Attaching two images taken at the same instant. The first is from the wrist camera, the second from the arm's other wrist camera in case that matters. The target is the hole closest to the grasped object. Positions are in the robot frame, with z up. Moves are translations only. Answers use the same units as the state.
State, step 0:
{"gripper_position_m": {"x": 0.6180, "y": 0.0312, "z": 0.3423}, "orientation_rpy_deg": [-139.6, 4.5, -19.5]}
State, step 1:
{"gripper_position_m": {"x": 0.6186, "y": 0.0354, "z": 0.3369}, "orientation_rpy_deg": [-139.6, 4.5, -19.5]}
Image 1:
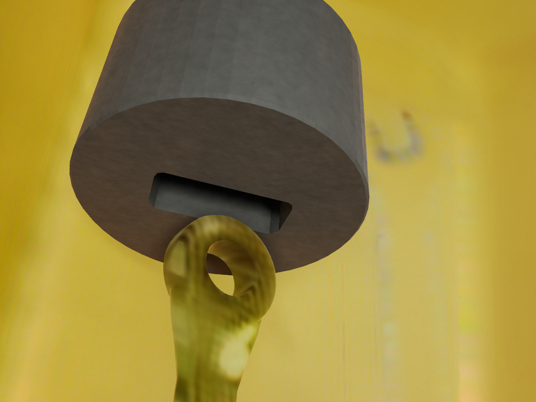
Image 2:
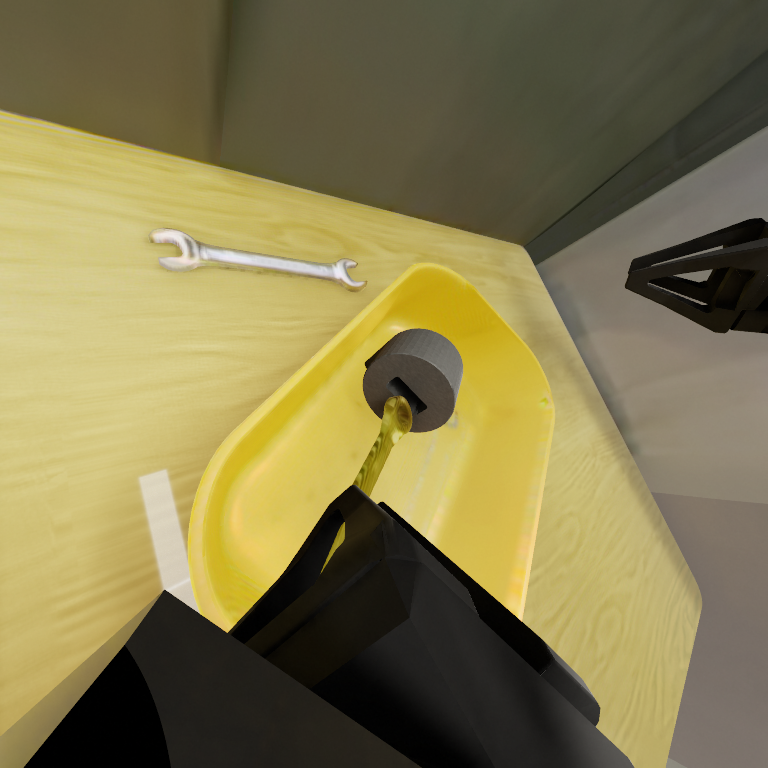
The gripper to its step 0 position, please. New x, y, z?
{"x": 0.6180, "y": 0.0312, "z": 0.3423}
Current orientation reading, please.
[-139.6, 4.5, -19.5]
